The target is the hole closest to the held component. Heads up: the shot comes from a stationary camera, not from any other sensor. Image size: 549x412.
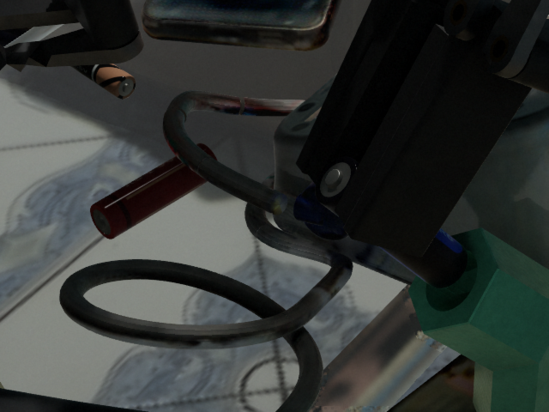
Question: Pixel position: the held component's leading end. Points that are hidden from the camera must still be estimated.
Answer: x=448, y=266
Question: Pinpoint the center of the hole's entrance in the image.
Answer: x=451, y=279
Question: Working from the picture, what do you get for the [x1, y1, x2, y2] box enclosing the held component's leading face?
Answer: [427, 244, 469, 289]
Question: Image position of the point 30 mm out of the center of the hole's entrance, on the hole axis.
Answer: x=375, y=235
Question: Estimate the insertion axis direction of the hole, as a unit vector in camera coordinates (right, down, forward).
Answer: [0.73, 0.41, 0.55]
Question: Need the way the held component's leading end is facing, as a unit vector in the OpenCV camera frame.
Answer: [0.65, 0.48, 0.59]
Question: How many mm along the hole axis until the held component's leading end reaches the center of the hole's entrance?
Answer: 2.5 mm
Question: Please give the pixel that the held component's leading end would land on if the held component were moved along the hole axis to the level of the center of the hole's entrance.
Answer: x=454, y=270
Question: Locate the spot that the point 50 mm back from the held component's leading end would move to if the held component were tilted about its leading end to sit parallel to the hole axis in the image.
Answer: x=317, y=189
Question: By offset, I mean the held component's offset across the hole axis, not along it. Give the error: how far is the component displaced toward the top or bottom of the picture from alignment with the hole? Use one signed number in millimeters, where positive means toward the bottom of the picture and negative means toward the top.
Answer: -2.6 mm
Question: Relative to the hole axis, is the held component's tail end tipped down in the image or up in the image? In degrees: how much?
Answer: Up, 5°
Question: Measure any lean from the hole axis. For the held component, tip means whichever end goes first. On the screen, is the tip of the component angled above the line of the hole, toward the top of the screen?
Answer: No
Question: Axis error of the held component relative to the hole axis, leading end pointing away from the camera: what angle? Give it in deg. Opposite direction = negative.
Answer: +3
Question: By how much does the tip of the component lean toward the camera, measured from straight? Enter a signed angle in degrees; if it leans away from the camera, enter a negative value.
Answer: -3°
